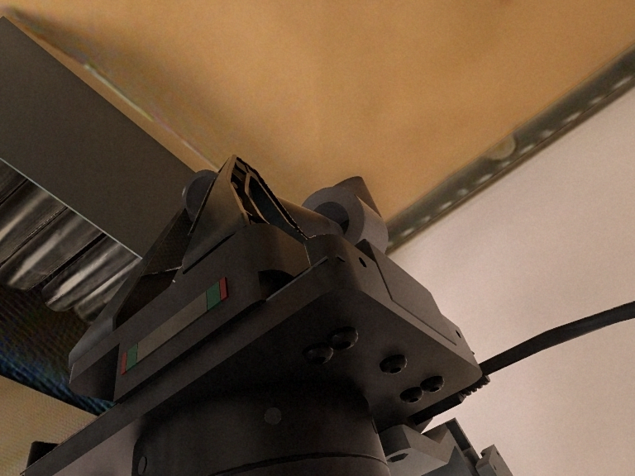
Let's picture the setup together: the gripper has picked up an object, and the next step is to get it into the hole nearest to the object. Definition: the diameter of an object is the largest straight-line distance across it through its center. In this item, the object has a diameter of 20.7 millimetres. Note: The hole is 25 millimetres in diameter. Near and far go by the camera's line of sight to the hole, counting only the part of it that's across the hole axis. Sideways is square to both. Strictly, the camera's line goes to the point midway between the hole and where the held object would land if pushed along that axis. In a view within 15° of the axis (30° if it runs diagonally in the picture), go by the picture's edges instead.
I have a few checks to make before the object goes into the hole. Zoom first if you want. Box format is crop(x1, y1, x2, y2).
crop(260, 160, 410, 310)
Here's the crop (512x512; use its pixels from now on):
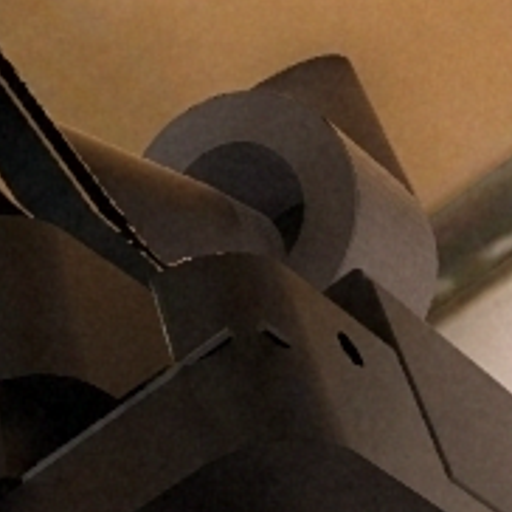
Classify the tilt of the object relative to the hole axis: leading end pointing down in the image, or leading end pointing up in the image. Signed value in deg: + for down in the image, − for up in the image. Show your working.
Leading end at (232, 266)
20 mm back along its center line: (170, 245)
If it were straight, that would be at (176, 236)
The difference has a component of 10.8 px down in the image
At about 6.72 px/mm, that's 10.8 / 6.72 = 1.6 mm
Its tail end leans asin(1.6 / 20) = 5° that way, so its leading end points up in the image
=> -5
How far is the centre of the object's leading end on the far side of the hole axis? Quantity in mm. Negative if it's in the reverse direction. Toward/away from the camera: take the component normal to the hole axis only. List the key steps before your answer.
Leading end at (232, 266), hole at (232, 215)
Gap along the axis ≈ 1.6 mm
Pushed straight in, it lands at (236, 268)
Its miss has a component of 28.9 px toward the camera
Scale that way ≈ 5.42 px/mm
Offset = 28.9 / 5.42 = 5.3 mm
=> -5.3
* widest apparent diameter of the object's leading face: 121 px
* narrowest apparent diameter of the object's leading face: 105 px
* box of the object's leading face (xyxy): [179, 206, 286, 326]
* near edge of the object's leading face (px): (279, 293)
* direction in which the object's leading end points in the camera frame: [0.48, 0.15, 0.86]
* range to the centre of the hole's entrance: 24.1 cm
